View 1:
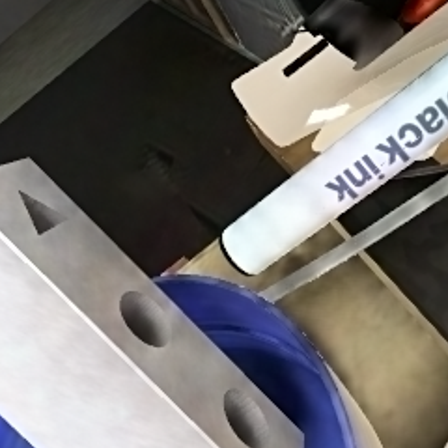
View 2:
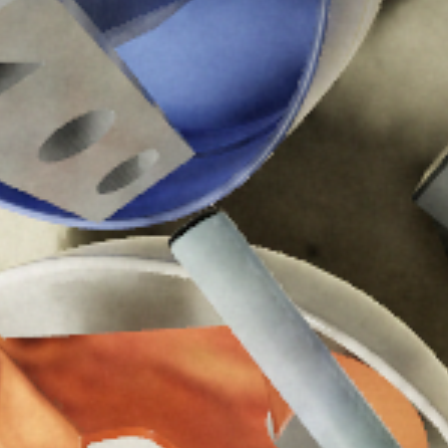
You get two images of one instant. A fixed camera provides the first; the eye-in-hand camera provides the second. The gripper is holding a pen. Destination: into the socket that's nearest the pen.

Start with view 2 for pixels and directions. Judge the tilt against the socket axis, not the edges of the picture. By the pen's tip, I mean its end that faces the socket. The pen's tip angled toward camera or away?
toward
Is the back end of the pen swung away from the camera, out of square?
Yes
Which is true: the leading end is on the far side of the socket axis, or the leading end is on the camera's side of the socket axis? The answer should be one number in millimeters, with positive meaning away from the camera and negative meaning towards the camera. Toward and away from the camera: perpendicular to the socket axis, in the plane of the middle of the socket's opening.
2.0
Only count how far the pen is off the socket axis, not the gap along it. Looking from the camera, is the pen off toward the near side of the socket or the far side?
Far side
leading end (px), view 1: [235, 256]
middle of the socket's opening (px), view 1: [146, 318]
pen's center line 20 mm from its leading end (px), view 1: [341, 175]
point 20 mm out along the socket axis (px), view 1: [234, 240]
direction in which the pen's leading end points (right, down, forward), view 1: [-0.71, 0.57, 0.41]
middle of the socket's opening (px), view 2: [77, 136]
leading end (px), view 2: [192, 224]
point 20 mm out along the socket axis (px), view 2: [178, 263]
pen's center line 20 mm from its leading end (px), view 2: [286, 348]
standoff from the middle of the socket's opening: 16.6 mm
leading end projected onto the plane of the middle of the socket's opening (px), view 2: [111, 121]
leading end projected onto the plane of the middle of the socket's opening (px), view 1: [165, 316]
